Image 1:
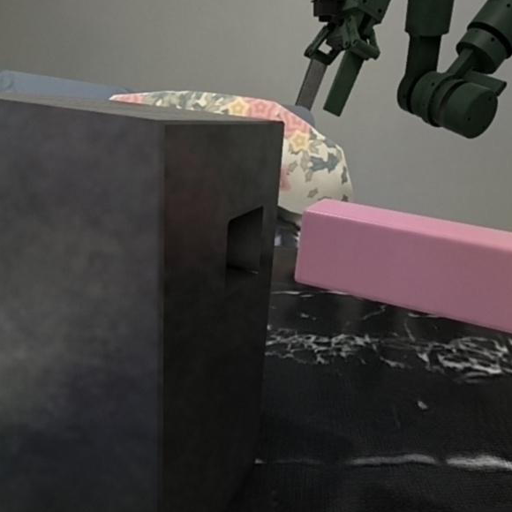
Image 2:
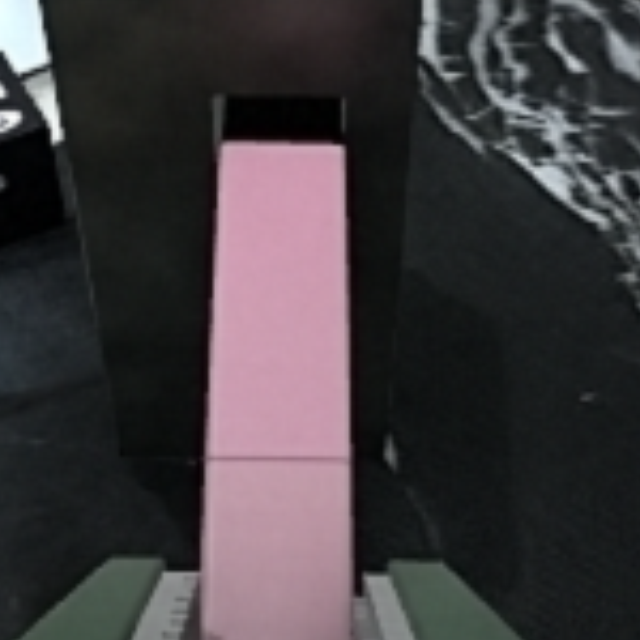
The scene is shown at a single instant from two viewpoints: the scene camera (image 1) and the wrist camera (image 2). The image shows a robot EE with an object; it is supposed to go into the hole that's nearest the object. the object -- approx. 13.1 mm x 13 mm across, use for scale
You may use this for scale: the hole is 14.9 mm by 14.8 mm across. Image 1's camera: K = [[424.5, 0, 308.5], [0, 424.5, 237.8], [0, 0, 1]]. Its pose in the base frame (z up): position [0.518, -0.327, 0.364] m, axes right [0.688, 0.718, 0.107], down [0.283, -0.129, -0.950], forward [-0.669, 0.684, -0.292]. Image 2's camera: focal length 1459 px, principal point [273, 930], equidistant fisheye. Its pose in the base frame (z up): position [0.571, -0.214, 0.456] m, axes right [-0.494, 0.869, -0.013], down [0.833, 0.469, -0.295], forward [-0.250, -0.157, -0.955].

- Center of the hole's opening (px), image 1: [245, 249]
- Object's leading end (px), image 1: [308, 237]
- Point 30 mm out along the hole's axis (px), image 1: [403, 283]
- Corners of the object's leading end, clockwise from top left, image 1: [302, 208], [323, 197], [314, 261], [292, 282]
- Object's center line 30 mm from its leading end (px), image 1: [482, 273]
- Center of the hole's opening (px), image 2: [278, 142]
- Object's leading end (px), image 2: [281, 182]
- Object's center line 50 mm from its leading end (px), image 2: [276, 564]
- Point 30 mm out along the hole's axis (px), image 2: [272, 328]
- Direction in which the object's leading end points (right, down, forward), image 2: [0.01, -0.96, 0.28]
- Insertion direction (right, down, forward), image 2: [0.03, -0.96, 0.29]
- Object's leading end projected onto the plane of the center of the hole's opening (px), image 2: [284, 112]
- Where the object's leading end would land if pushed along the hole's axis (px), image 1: [248, 225]
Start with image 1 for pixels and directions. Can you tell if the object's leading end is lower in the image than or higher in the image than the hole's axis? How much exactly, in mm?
Higher, 4.7 mm
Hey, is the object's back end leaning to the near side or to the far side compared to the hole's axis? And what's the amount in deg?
Far side, 1 degree
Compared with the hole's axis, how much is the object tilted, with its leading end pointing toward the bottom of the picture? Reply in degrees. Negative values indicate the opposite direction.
-1
